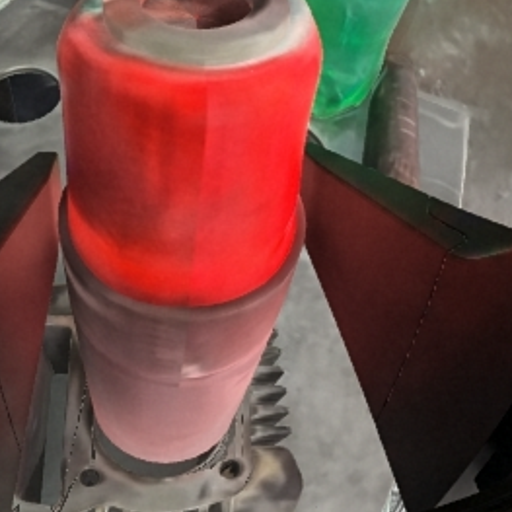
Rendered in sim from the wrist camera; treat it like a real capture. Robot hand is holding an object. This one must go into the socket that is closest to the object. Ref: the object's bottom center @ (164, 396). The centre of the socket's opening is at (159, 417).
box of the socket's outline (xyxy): [94, 359, 222, 476]
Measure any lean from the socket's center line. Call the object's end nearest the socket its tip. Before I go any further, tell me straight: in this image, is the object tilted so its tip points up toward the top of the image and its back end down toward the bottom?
No
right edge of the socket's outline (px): (223, 415)
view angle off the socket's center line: 13°
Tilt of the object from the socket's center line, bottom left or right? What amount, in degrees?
1° right
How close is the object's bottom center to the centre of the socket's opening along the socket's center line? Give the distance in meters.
Unclear when looking along the axis: about 0.028 to 0.051 m. A look from the side would help.
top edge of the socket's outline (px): (158, 359)
